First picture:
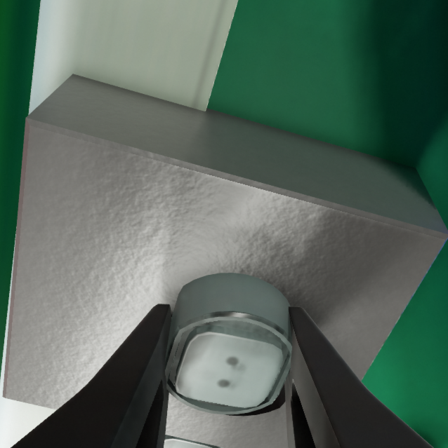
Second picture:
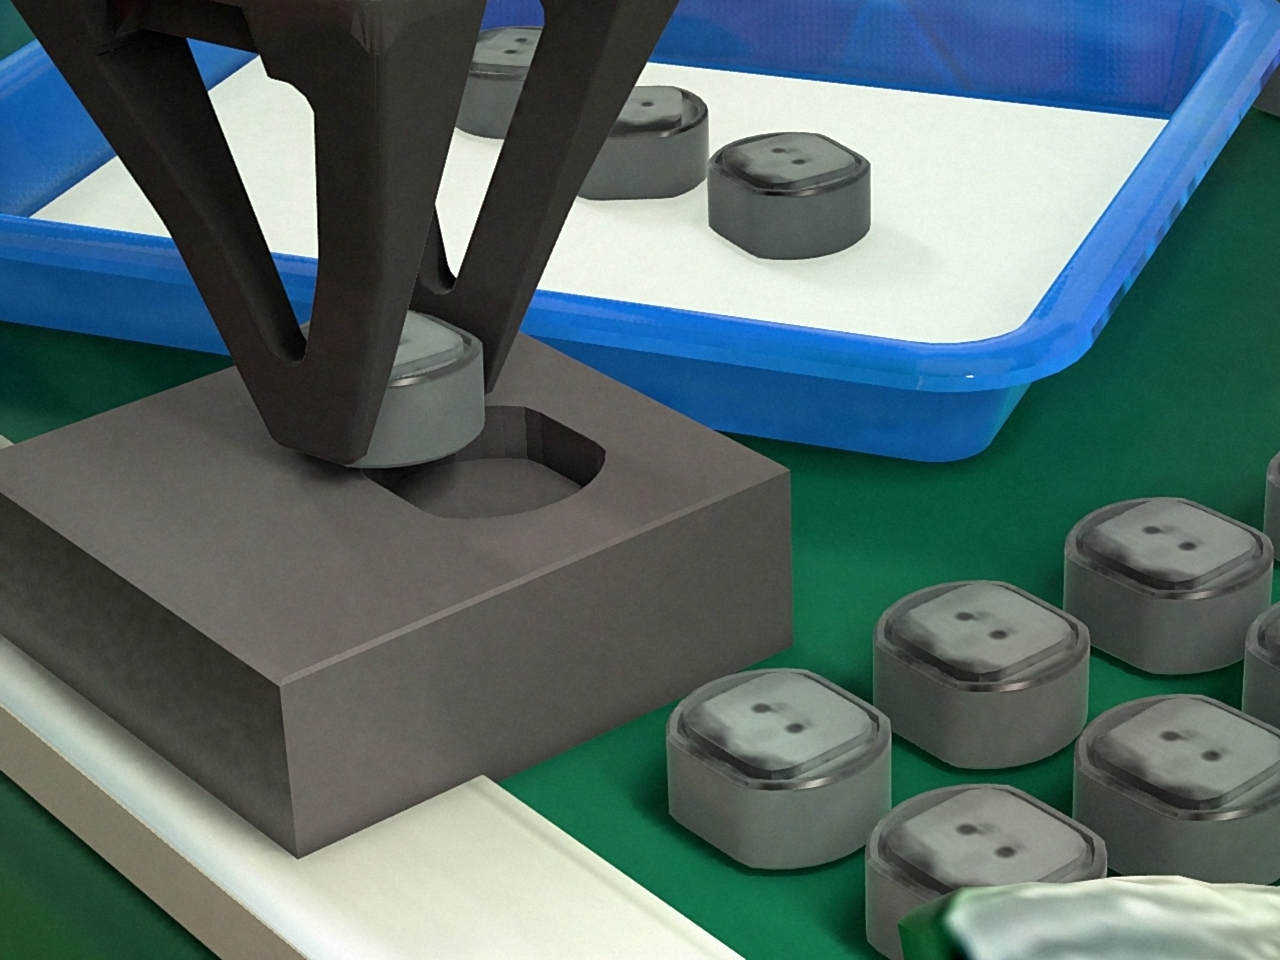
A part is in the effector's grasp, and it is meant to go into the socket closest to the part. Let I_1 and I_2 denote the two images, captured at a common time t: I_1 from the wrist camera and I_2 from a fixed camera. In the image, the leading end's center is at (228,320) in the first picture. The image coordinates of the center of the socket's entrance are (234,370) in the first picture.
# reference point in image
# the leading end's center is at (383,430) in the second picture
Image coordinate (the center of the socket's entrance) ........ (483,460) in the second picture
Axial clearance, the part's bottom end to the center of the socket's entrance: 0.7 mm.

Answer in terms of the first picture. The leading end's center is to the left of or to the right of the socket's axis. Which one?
left
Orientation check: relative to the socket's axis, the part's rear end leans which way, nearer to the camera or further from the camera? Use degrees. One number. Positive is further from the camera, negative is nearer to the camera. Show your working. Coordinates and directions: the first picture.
If it were straight, the part would be seen about 45° from end-on
It's seen about 44° from end-on
Its rear end leans 45 - 44 = 1° nearer to the camera, so its leading end points further from the camera
Final answer: -1
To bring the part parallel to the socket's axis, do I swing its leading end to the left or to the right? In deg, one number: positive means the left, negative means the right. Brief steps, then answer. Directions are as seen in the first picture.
Leading end at (228,320)
10 mm back along its center line: (228,357)
If it were straight, that would be at (224,357)
The difference has a component of 3.2 px to the right
At about 5.05 px/mm, that's 3.2 / 5.05 = 0.6 mm
Its rear end leans asin(0.6 / 10) = 3° that way, so its leading end points to the left
Final answer: -3
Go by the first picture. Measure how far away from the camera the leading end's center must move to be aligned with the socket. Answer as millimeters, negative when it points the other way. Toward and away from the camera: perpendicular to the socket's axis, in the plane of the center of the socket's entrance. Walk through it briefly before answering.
The first picture: leading end at (228,320), socket at (234,370)
The second picture: leading end at (383,430), socket at (483,460)
Let g be the gap along the axis, d the offset away from the first picture's camera, and s the offset to the right in the first picture
s ≈ -2.4 mm
In the first picture it looks -9.9 mm out along the axis: 0.76 g + 0.65 d + 0.01 s = -9.9
In the second picture it looks 4.9 mm out along the axis: 0.89 g - 0.31 d + 0.33 s = 4.9
Solving: g = 0.8 mm, d = -16.1 mm
Final answer: 16.1
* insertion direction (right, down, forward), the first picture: [0.05, -0.49, 0.87]
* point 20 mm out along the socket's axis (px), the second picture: (474,325)
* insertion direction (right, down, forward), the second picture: [0.04, 0.88, 0.47]
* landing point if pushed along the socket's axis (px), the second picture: (383,435)
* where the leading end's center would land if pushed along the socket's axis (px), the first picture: (228,318)
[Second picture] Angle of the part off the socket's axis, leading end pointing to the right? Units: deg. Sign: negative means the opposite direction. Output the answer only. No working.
-2
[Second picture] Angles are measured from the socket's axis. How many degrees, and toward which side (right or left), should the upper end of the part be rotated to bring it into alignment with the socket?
2° to the left
